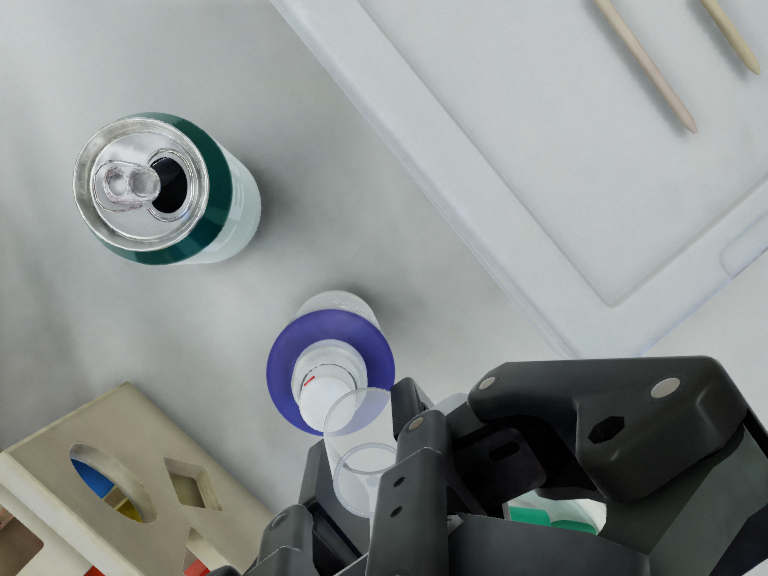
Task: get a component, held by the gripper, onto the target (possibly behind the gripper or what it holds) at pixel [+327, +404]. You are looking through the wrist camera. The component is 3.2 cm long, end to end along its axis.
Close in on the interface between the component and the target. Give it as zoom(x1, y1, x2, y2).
zoom(280, 310, 480, 510)
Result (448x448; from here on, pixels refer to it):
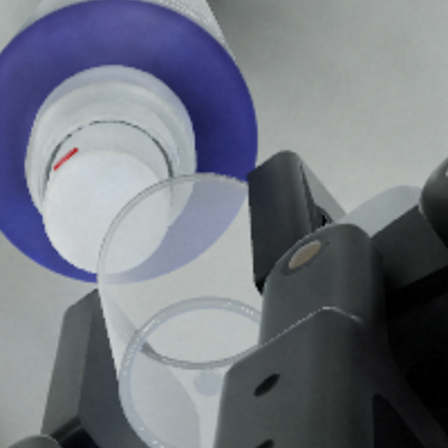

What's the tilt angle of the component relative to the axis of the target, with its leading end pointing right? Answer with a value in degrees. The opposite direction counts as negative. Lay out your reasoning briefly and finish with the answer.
Leading end at (200, 271)
30 mm back along its center line: (208, 378)
If it were straight, that would be at (210, 347)
The difference has a component of 1.7 px left
At about 9.48 px/mm, that's 1.7 / 9.48 = 0.2 mm
Its back end leans asin(0.2 / 30) = 0° that way
Answer: 0

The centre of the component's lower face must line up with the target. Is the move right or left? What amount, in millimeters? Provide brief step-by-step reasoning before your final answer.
Leading end at (200, 271), target at (106, 212)
Gap along the axis ≈ 18.7 mm
Pushed straight on, it lands at (195, 234)
Its miss has a component of 89.3 px right
Scale that way ≈ 7.25 px/mm
Offset = 89.3 / 7.25 = 12.3 mm
Answer: 12.3 mm left

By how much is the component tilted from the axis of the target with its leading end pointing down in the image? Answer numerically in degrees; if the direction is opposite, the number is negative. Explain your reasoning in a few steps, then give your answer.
Leading end at (200, 271)
30 mm back along its center line: (208, 378)
If it were straight, that would be at (210, 347)
The difference has a component of 31.2 px down in the image
At about 9.33 px/mm, that's 31.2 / 9.33 = 3.3 mm
Its back end leans asin(3.3 / 30) = 6° that way, so its leading end points up in the image
Answer: -6

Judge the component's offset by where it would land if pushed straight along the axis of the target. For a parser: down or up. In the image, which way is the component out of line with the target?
down

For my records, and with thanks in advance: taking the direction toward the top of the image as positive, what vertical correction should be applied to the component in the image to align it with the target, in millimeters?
+3.3 mm
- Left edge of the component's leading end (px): (97, 272)
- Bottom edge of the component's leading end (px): (200, 367)
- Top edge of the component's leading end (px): (200, 172)
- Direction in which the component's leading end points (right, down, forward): [-0.05, -0.16, 0.99]
